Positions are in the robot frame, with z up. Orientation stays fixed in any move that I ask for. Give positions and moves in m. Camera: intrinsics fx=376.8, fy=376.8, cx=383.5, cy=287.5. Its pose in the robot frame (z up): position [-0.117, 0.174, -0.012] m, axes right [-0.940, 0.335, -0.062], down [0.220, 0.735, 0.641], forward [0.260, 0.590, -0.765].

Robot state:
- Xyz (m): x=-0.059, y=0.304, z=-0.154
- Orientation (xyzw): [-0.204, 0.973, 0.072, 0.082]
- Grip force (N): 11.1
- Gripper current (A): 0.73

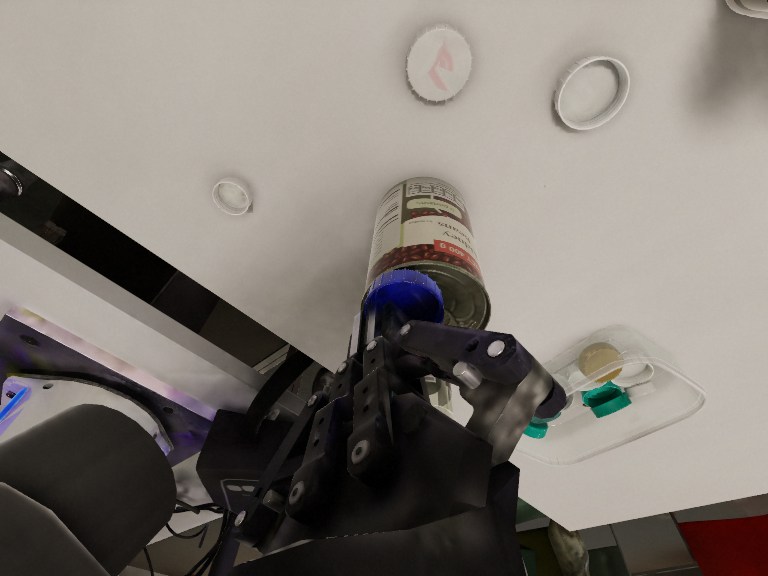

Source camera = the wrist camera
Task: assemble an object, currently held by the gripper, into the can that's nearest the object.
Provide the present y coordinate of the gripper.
0.304
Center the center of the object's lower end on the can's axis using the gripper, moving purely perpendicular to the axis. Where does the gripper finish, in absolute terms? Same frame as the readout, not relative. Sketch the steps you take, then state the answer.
Now at x=-0.059, y=0.304, z=-0.154
Move by x=-0.004, y=0.025, z=0.000
x: -0.059 - 0.004 = -0.063
y: 0.304 + 0.025 = 0.329
z: -0.154 + 0.000 = -0.154
Final answer: x=-0.063, y=0.329, z=-0.154
